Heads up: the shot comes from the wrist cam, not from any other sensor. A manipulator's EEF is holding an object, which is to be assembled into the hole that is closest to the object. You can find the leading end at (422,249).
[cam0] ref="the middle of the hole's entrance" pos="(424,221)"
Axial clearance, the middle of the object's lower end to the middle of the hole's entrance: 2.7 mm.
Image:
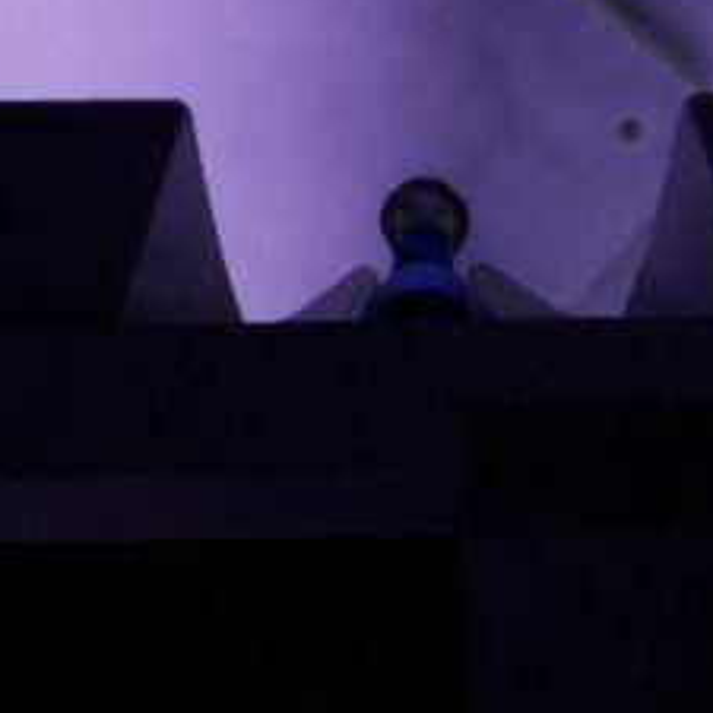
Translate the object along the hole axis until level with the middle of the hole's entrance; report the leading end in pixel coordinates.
(422,240)
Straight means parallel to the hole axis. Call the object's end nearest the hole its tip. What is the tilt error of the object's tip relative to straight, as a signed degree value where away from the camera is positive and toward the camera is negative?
+4°
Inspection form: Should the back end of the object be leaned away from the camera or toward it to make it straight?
The back end should be leaned 4° away from the camera.
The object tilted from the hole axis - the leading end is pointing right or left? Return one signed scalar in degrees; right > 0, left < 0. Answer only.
-1
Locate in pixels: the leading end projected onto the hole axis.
(424,229)
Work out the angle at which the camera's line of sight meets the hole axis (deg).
25°
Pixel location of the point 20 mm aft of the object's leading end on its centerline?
(422,311)
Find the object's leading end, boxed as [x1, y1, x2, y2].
[392, 220, 451, 278]
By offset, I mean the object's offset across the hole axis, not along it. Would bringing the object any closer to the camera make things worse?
No
